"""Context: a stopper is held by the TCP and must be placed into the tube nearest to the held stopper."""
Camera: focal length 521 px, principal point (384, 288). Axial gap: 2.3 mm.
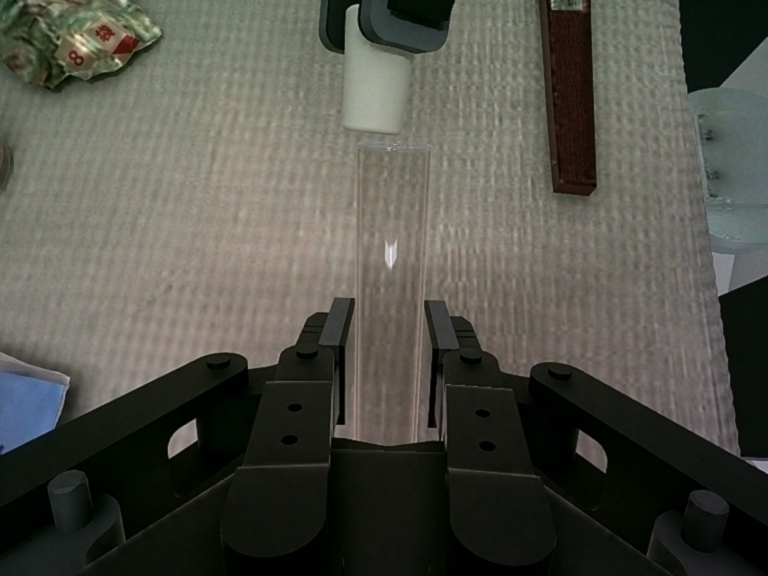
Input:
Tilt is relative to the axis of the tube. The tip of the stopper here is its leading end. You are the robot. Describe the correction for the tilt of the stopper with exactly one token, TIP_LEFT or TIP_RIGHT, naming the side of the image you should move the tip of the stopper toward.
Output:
TIP_RIGHT
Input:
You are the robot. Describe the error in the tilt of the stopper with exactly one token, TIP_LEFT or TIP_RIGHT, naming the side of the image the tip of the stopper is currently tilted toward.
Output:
TIP_LEFT
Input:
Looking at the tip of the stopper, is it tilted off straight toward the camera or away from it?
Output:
Toward
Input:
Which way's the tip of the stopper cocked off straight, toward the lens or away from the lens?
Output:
Toward
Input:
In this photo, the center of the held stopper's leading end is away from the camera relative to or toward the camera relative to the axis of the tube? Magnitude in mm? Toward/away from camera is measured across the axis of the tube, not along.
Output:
Unclear from this view: probably between 0.0 mm and 16.0 mm away. I'd look again from closer, or from another side.
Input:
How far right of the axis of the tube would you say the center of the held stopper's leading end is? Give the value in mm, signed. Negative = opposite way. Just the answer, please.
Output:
-6.2
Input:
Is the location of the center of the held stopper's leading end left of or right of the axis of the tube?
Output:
Left
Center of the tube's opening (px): (394, 144)
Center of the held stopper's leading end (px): (371, 132)
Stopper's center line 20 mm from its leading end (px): (379, 54)
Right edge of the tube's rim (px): (428, 144)
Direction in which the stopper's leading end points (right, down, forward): [-0.11, 0.96, 0.26]
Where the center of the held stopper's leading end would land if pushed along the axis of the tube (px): (371, 141)
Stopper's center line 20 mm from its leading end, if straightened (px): (372, 53)
